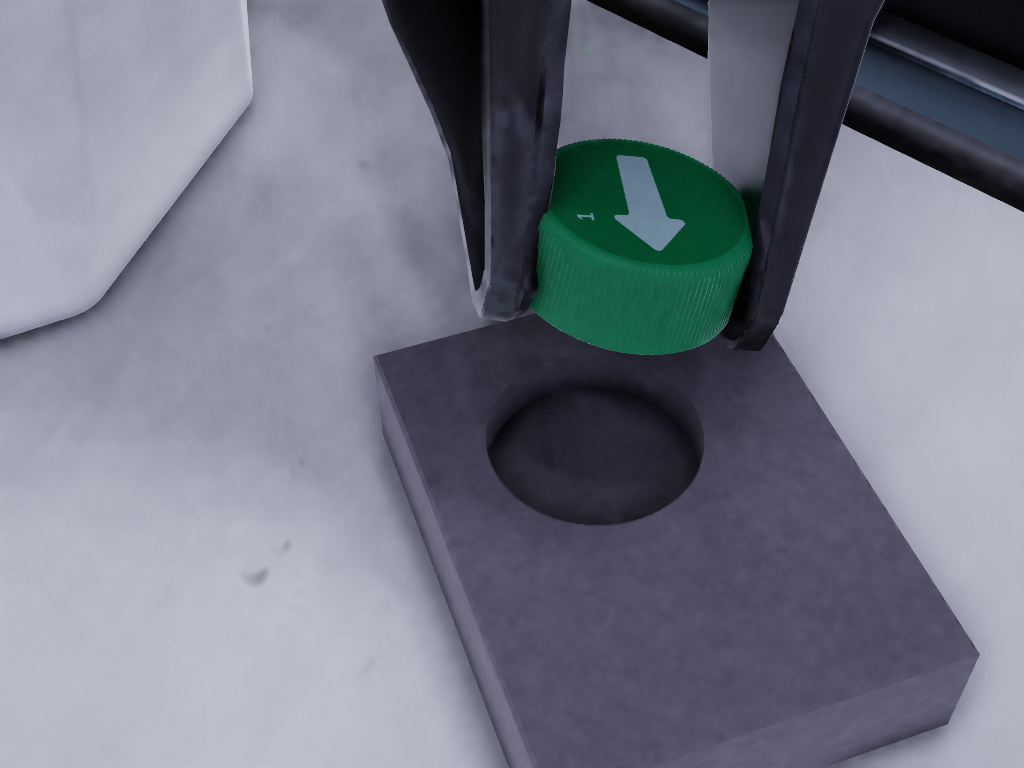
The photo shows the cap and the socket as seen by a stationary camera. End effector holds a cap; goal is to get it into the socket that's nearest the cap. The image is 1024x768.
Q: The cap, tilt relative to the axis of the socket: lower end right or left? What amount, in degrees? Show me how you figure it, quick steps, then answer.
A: Lower end at (621, 279)
10 mm back along its center line: (639, 217)
If it were straight, that would be at (625, 222)
The difference has a component of 13.7 px right
At about 8.01 px/mm, that's 13.7 / 8.01 = 1.7 mm
Its tail end leans asin(1.7 / 10) = 10° that way, so its lower end points left
=> Left, 10°
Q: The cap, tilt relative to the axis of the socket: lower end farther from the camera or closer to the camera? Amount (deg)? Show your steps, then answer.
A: If it were straight, the cap would be seen about 45° from end-on
It's seen about 54° from end-on
Its tail end leans 54 - 45 = 9° farther from the camera, so its lower end points closer to the camera
=> Closer, 9°
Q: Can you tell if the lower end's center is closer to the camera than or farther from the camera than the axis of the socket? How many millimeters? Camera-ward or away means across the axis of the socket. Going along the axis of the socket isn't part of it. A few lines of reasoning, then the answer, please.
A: Lower end at (621, 279), socket at (594, 435)
Gap along the axis ≈ 29.3 mm
Pushed straight in, it lands at (612, 421)
Its miss has a component of 14.7 px farther from the camera
Scale that way ≈ 5.35 px/mm
Offset = 14.7 / 5.35 = 2.7 mm
=> Farther, 2.7 mm
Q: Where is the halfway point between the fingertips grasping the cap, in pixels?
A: (642, 294)
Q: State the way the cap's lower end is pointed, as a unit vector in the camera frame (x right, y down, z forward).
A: [-0.17, 0.73, 0.66]
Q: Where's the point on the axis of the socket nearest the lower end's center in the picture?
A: (602, 293)
